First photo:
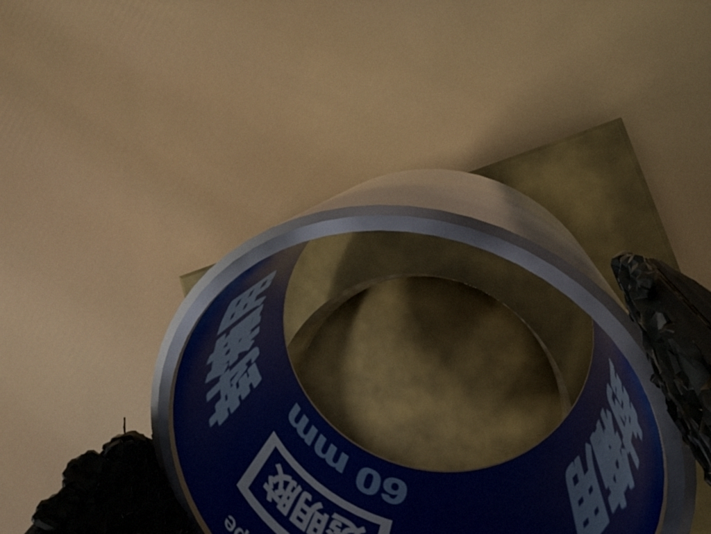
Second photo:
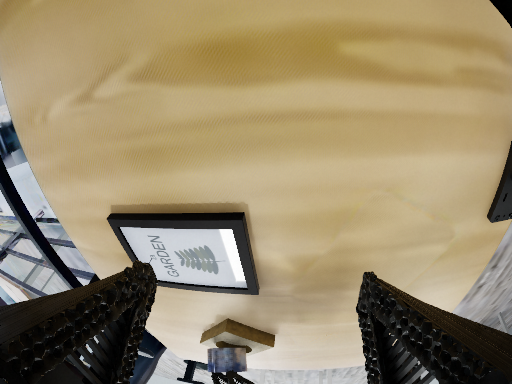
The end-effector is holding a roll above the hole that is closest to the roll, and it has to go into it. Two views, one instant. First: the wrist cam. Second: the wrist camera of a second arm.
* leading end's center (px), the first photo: (427, 337)
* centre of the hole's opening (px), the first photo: (411, 426)
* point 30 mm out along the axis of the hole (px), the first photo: (393, 460)
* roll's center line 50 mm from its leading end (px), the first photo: (392, 461)
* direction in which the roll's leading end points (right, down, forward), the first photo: [0.24, -0.27, 0.93]
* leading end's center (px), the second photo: (226, 349)
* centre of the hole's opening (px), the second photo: (233, 347)
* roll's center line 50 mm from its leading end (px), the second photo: (227, 370)
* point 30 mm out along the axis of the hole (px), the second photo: (231, 359)
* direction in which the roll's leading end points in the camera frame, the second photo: [-0.08, -0.74, 0.67]
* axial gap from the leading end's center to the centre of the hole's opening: 13.8 mm
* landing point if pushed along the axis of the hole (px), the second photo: (227, 343)
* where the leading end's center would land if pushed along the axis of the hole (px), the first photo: (432, 333)

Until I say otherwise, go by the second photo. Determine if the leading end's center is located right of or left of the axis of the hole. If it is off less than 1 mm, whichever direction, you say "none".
left

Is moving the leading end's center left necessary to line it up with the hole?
no

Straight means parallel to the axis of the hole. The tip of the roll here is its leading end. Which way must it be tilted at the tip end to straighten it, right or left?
right

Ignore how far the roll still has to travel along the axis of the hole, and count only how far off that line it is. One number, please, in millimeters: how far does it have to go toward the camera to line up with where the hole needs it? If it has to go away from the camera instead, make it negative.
-21.6 mm

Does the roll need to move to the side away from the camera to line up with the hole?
Yes

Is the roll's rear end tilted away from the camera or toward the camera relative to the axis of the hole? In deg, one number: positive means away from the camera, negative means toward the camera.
13

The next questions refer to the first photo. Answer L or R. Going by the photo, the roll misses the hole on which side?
R

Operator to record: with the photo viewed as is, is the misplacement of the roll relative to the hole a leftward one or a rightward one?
Rightward
